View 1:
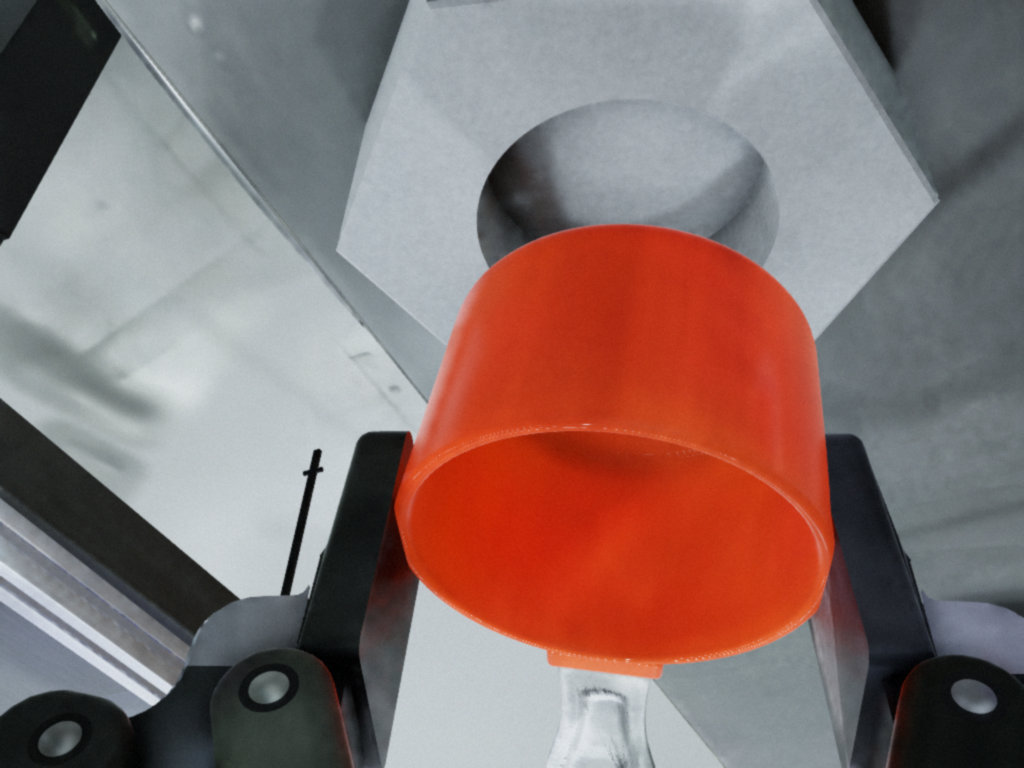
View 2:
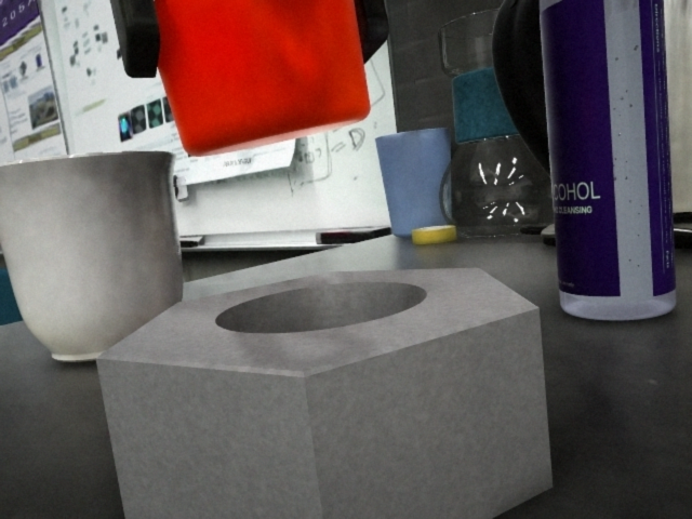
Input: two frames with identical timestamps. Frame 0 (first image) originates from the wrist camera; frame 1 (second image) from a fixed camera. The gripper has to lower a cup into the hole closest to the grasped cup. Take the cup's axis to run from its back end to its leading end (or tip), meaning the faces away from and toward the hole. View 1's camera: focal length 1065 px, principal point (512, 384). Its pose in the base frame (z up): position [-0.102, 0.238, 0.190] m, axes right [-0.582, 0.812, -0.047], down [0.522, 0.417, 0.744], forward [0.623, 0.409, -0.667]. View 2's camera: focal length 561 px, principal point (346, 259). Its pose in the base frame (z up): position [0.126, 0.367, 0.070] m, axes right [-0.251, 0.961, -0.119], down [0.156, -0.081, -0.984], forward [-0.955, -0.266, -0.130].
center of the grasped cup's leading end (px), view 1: (632, 350)
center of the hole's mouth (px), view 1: (626, 228)
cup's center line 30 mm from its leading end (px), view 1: (611, 526)
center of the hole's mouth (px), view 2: (321, 303)
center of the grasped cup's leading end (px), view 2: (280, 138)
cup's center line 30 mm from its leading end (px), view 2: (253, 23)
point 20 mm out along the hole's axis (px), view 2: (311, 226)
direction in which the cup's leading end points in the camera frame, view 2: [0.21, 0.96, 0.19]
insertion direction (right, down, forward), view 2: [0.12, 0.98, 0.13]
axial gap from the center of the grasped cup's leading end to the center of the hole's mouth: 44 mm
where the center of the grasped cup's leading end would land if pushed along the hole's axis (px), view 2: (301, 296)
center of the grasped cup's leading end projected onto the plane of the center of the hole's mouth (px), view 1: (624, 165)
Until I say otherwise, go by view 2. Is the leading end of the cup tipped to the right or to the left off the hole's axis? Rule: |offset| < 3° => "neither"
right
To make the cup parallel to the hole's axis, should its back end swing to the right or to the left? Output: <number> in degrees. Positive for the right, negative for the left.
6
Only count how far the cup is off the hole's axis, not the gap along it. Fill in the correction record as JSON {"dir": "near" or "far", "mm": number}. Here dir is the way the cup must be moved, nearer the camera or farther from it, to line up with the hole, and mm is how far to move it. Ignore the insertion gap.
{"dir": "near", "mm": 13}
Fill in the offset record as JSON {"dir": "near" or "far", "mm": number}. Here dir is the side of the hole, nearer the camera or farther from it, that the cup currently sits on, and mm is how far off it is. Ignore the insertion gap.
{"dir": "far", "mm": 13}
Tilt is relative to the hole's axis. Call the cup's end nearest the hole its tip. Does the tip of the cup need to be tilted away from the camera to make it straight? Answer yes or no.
no
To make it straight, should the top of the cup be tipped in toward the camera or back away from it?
It should be tipped 3 degrees back away from the camera.
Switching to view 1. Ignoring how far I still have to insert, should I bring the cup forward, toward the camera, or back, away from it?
I should bring it back.
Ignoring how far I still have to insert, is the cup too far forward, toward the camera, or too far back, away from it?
It's too far forward.
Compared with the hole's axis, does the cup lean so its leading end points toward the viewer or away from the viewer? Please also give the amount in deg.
toward, 1°
